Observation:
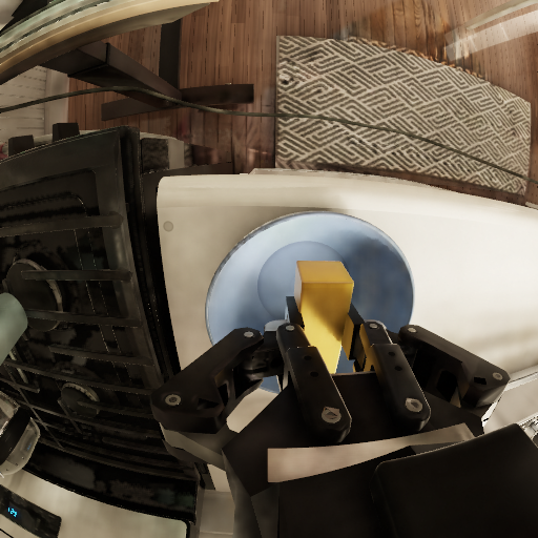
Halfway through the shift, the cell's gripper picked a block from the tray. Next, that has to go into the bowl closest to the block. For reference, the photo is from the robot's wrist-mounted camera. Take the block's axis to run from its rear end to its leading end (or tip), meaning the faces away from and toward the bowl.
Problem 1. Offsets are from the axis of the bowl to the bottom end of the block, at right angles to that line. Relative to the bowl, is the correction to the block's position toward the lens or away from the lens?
Away from the lens

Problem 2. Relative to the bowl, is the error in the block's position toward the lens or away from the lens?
Toward the lens

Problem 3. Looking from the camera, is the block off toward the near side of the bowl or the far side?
Near side

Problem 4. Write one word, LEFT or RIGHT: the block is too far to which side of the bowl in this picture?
LEFT

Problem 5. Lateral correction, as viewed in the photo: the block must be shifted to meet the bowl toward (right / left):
Right

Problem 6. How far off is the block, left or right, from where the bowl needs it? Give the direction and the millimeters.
1 mm left

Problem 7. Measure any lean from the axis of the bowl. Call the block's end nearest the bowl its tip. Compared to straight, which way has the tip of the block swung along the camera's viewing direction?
Toward the camera

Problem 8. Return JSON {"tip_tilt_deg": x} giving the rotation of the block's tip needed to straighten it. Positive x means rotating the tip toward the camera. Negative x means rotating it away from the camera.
{"tip_tilt_deg": -2}

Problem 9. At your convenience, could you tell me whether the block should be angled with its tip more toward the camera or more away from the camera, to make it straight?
Away
